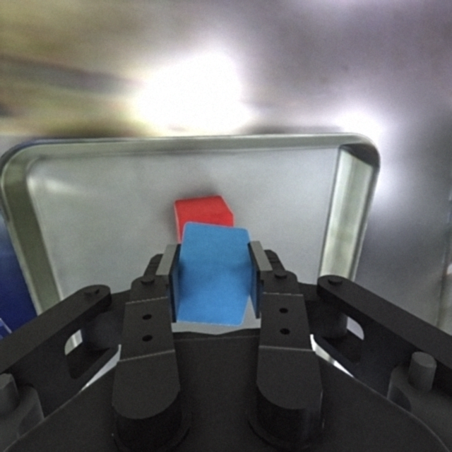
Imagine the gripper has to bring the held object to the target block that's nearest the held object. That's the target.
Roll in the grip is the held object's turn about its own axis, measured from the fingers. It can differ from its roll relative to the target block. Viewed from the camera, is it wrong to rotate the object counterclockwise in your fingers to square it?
No
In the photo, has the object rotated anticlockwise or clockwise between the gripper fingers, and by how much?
It has rotated 10° clockwise between the fingers.
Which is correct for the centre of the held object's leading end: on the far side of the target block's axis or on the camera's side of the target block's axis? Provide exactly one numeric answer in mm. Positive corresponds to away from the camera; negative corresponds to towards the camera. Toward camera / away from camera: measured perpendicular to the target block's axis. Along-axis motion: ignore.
-12.1
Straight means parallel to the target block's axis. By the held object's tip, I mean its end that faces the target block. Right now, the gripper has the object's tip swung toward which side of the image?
Right
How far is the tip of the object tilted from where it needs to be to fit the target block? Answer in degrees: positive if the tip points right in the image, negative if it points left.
+11°
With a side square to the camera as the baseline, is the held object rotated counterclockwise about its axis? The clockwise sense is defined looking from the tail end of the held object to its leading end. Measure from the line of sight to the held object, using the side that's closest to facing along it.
no
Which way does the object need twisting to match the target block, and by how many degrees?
Counterclockwise, 11°
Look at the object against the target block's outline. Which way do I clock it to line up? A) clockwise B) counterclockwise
B
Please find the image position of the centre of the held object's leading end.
(212, 253)
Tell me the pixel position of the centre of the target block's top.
(208, 244)
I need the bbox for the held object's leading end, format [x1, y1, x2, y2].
[178, 220, 248, 283]
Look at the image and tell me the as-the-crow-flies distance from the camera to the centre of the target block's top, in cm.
20.4 cm
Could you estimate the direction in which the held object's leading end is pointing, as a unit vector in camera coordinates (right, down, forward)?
[-0.05, -0.47, 0.88]
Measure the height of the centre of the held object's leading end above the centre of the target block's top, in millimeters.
30.8
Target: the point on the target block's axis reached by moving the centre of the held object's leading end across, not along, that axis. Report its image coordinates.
(218, 269)
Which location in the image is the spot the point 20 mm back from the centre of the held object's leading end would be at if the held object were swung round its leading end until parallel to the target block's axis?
(220, 273)
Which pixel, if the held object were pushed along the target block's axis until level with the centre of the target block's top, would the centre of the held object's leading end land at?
(202, 229)
